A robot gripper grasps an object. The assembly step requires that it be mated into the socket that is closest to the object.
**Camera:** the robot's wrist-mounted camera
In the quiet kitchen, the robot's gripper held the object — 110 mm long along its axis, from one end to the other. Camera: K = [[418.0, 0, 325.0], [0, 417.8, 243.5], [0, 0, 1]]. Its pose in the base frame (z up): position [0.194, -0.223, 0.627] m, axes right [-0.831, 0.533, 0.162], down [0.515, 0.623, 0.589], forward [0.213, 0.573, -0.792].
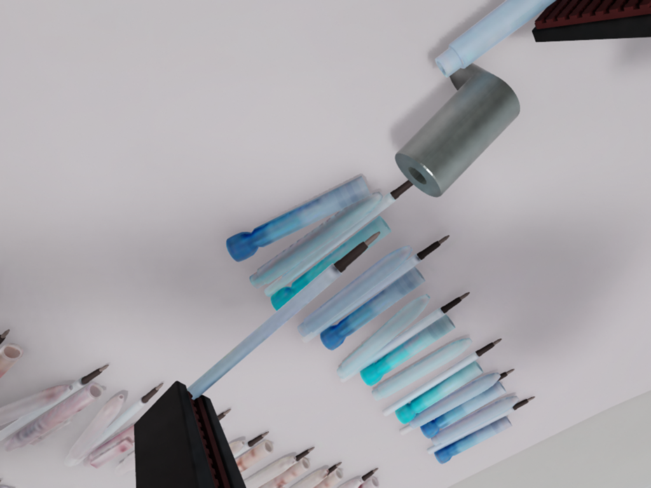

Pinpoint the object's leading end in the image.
(380, 231)
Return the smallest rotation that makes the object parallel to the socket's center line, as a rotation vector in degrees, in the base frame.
[0, -9, 0]
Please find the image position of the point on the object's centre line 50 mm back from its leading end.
(279, 318)
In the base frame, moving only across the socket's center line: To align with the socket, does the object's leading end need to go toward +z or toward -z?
-z
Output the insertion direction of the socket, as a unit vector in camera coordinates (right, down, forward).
[0.70, -0.71, 0.05]
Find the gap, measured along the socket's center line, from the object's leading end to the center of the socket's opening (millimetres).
25.1 mm
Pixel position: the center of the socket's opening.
(417, 175)
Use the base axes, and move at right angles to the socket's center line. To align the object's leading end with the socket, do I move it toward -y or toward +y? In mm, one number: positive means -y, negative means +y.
3.5
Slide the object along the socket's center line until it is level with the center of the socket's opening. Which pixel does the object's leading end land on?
(426, 184)
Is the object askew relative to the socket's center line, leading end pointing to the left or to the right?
Right
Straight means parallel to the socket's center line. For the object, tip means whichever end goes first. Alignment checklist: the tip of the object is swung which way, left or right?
right
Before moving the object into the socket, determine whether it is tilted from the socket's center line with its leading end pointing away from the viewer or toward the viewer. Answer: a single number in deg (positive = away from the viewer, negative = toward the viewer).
-7
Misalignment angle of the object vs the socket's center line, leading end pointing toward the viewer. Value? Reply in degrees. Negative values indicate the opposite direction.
7
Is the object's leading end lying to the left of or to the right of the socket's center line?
Right
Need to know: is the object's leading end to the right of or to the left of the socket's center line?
Right
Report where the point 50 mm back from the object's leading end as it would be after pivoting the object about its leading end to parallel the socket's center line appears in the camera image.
(285, 329)
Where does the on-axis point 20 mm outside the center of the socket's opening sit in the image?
(380, 213)
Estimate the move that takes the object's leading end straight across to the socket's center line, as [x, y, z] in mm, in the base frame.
[1.2, -3.5, -2.8]
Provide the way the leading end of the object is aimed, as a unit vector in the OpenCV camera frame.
[0.75, -0.65, -0.07]
